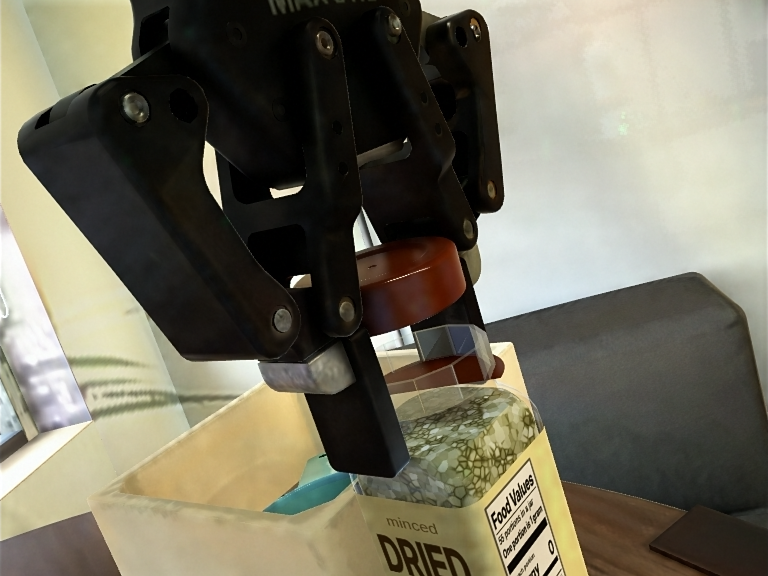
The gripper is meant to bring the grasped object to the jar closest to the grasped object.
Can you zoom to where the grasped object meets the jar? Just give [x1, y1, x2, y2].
[270, 160, 560, 450]
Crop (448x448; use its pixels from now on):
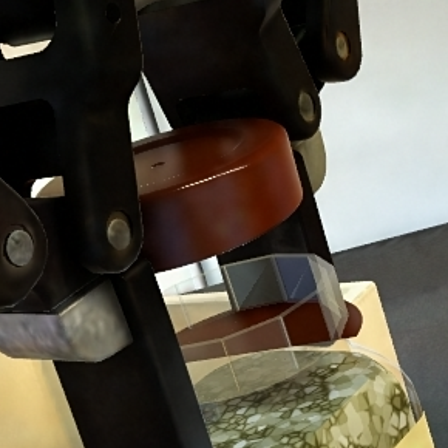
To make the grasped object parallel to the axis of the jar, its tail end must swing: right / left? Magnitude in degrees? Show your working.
Bottom at [176, 226]
10 mm back along its center line: [160, 171]
If it were straight, that would be at [158, 172]
The difference has a component of 2.0 px right
At about 5.94 px/mm, that's 2.0 / 5.94 = 0.3 mm
Its tail end leans asin(0.3 / 10) = 2° that way, so its bottom points left
Final answer: Left, 2°
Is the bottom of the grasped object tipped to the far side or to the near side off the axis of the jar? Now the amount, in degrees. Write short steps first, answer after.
If it were straight, the grasped object would be seen about 76° from end-on
It's seen about 74° from end-on
Its tail end leans 76 - 74 = 2° to the near side, so its bottom points to the far side
Final answer: Far side, 2°
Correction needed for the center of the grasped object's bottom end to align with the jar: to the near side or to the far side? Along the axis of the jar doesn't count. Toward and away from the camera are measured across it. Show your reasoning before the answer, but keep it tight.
Bottom at [176, 226], jar at [223, 299]
Gap along the axis ≈ 14.0 mm
Pushed straight on, it lands at [202, 300]
Its miss has a component of 4.9 px to the far side
Scale that way ≈ 1.8 px/mm
Offset = 4.9 / 1.8 = 2.7 mm
Final answer: Near side
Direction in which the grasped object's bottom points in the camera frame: [0.28, 0.92, 0.26]
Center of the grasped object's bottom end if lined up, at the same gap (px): [197, 223]
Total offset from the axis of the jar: 4.5 mm
